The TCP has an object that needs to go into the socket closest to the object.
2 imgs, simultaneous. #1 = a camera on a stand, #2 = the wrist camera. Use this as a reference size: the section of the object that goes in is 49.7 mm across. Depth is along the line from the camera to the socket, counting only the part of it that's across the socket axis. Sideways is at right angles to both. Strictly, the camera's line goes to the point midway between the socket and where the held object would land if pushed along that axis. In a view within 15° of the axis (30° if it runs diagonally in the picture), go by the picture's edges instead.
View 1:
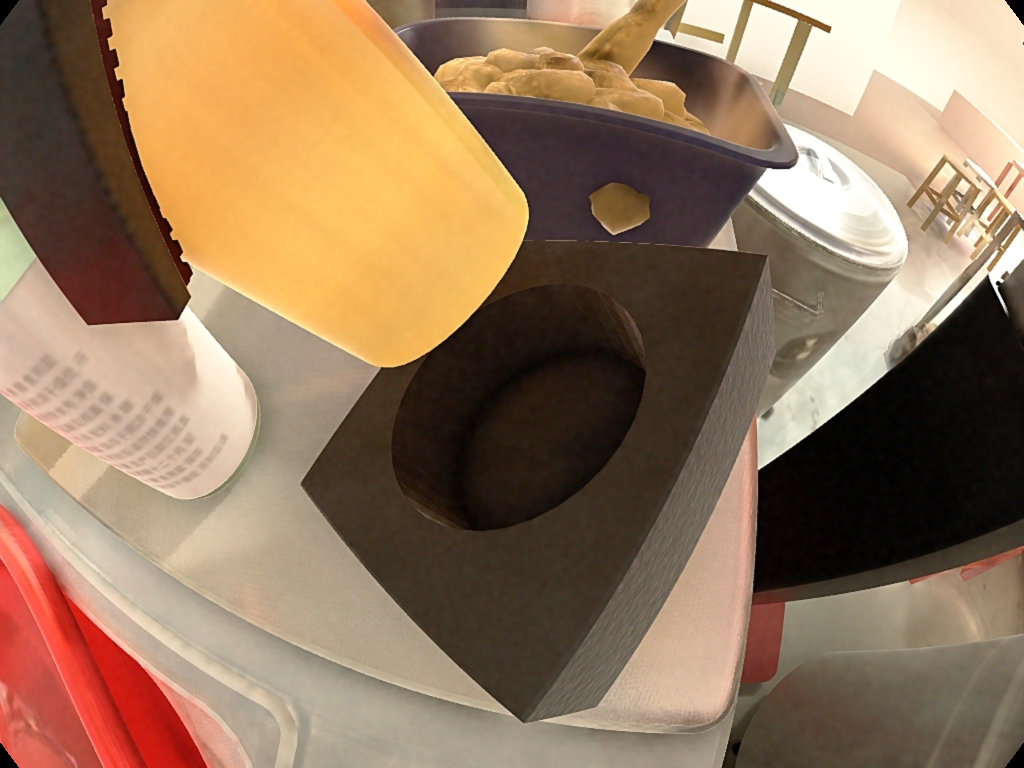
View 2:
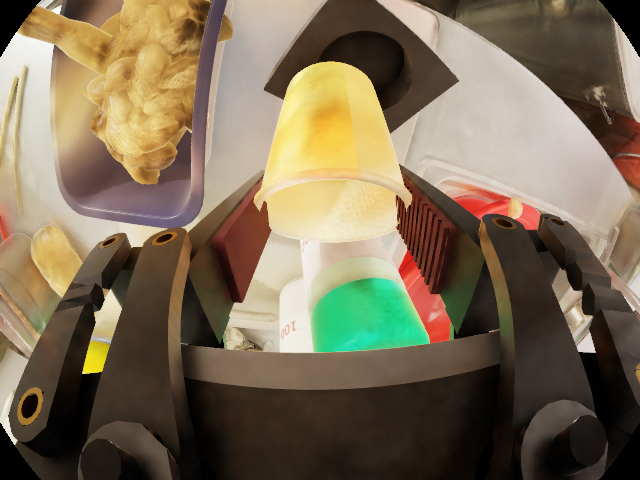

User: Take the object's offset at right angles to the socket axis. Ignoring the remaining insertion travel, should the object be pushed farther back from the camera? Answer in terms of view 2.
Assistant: No.
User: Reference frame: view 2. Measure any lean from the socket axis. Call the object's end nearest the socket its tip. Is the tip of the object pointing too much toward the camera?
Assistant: Yes
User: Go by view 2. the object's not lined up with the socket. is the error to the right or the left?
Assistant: to the left
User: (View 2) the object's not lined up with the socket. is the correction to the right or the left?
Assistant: to the right
